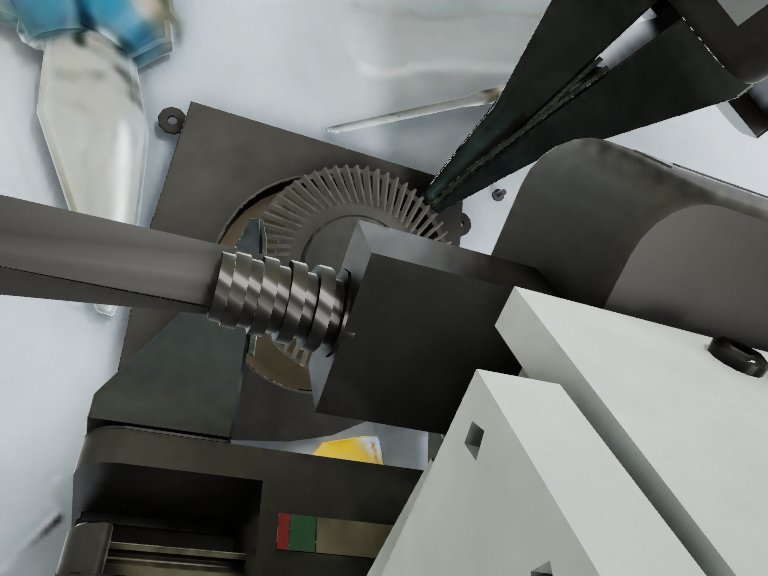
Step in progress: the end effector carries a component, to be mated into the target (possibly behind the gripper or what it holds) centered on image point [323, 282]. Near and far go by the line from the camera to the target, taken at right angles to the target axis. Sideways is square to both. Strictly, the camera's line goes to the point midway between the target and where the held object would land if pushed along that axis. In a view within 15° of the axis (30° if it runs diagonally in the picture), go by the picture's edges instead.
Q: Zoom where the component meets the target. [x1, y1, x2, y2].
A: [90, 40, 560, 510]
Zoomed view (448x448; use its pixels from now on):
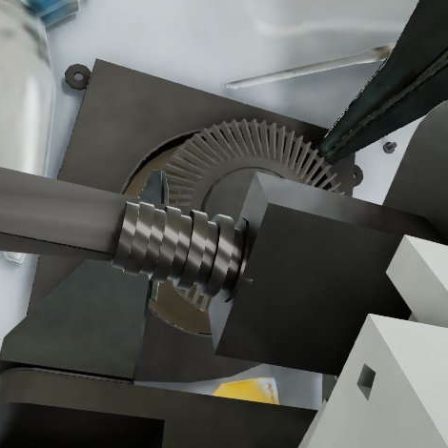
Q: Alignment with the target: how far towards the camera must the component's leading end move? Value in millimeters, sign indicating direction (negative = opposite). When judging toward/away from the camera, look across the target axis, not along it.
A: 8.2
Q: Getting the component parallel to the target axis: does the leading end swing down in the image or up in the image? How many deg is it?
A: down, 2 degrees
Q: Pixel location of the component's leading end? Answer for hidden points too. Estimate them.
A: (250, 221)
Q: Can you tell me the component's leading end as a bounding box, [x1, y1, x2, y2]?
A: [148, 122, 343, 322]
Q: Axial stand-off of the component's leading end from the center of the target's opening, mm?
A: Hard to tell from nearly end-on: probably 0 to 5 mm. A side view would help.
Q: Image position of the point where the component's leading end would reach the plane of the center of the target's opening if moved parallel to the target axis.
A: (248, 222)
